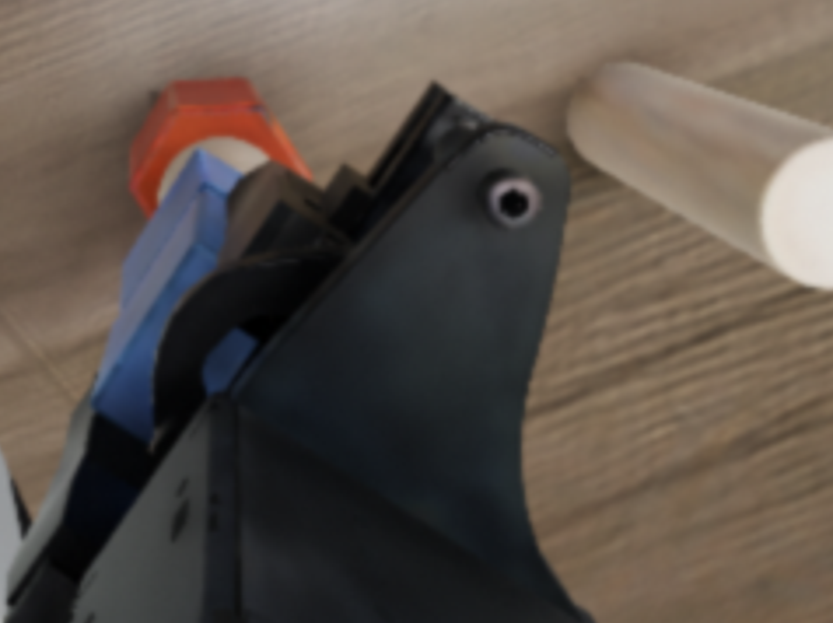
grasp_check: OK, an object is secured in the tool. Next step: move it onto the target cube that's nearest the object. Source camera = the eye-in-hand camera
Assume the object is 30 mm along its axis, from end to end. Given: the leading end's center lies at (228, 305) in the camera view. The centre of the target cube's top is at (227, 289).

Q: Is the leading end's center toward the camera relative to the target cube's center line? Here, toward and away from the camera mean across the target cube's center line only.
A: Yes
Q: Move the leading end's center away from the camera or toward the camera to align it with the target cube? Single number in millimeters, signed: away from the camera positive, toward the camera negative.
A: +1.7
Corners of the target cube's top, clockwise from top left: (205, 179), (340, 260), (249, 397), (115, 318)
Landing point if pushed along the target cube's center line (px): (223, 281)
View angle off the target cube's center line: 20 degrees
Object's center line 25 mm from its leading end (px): (228, 366)
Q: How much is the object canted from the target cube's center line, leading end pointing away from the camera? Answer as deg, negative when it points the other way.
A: +2
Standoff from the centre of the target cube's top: 12.0 mm
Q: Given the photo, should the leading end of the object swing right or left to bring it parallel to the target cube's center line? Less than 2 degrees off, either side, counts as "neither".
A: Left
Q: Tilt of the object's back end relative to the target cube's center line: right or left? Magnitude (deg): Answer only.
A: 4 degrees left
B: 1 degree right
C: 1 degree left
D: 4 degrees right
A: A
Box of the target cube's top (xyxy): [115, 179, 340, 397]
